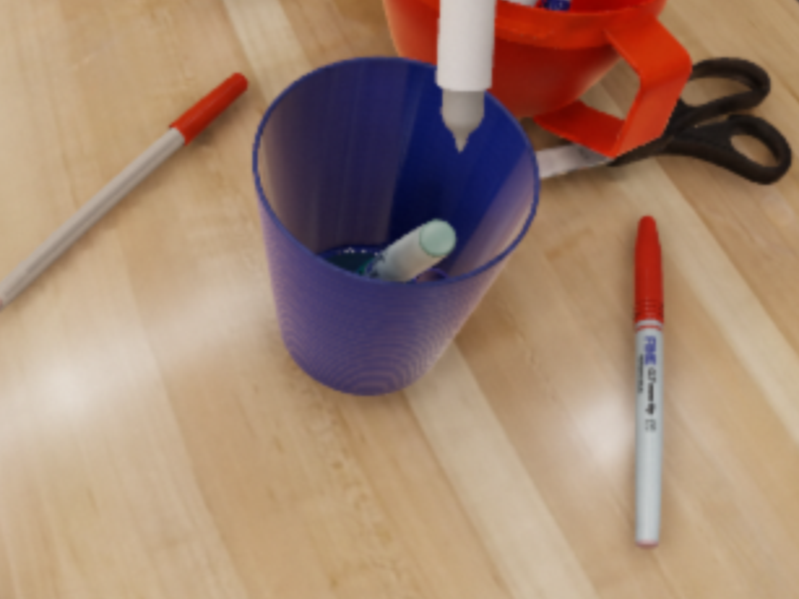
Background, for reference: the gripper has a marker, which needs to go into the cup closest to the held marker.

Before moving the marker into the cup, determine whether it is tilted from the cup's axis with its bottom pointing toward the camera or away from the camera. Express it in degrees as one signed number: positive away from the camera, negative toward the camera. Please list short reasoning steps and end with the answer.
If it were straight, the marker would be seen about 41° from end-on
It's seen about 71° from end-on
Its upper end leans 71 - 41 = 30° away from the camera, so its bottom points toward the camera
Answer: -30
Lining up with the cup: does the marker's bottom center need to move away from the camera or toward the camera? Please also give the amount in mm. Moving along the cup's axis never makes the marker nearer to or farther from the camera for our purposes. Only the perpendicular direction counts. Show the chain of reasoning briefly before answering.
Bottom at (460, 151), cup at (398, 159)
Gap along the axis ≈ 44.7 mm
Pushed straight in, it lands at (425, 260)
Its miss has a component of 89.7 px toward the camera
Scale that way ≈ 3.0 px/mm
Offset = 89.7 / 3.0 = 29.9 mm
Answer: Away, 29.9 mm
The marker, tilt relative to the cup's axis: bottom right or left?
Right
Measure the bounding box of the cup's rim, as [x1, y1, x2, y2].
[258, 59, 534, 279]
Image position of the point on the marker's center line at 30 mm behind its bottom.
(466, 14)
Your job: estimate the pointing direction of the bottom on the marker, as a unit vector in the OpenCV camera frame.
[-0.05, 0.96, 0.29]
